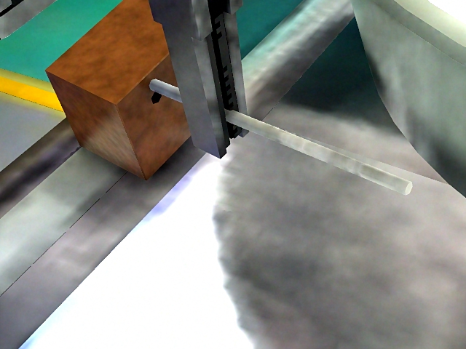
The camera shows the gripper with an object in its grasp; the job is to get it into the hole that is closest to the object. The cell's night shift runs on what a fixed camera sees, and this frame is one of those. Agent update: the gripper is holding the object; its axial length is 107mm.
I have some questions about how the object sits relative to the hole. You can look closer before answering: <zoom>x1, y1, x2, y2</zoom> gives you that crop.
<zoom>110, 30, 210, 130</zoom>
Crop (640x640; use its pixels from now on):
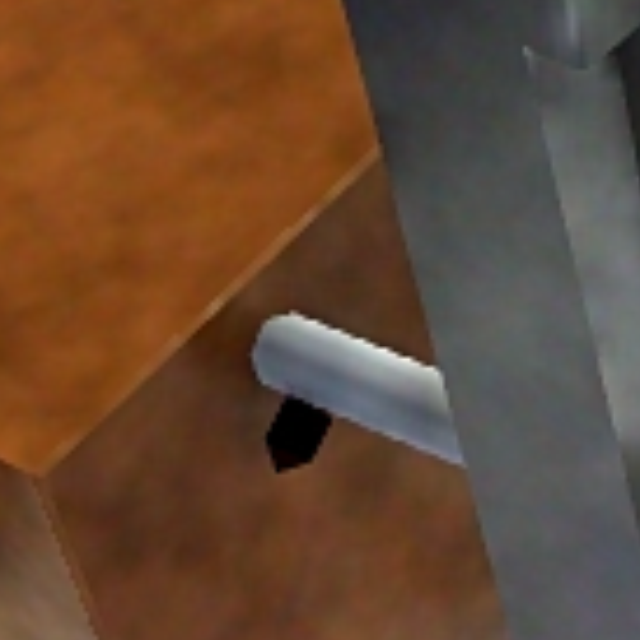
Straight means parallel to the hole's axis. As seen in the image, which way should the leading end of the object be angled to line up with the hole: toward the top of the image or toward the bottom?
top
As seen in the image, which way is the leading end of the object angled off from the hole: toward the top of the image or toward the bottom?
bottom
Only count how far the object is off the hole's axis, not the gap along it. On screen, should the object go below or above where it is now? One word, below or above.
below
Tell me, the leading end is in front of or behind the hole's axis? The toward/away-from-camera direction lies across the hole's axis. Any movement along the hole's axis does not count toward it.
in front
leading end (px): x=277, y=348
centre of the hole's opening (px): x=298, y=430
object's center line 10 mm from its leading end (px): x=406, y=400
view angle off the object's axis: 49.7°
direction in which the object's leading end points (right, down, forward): [-0.76, -0.34, 0.56]
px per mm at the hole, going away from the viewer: 10.7
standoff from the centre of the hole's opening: 0.3 mm
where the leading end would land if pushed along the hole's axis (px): x=274, y=346
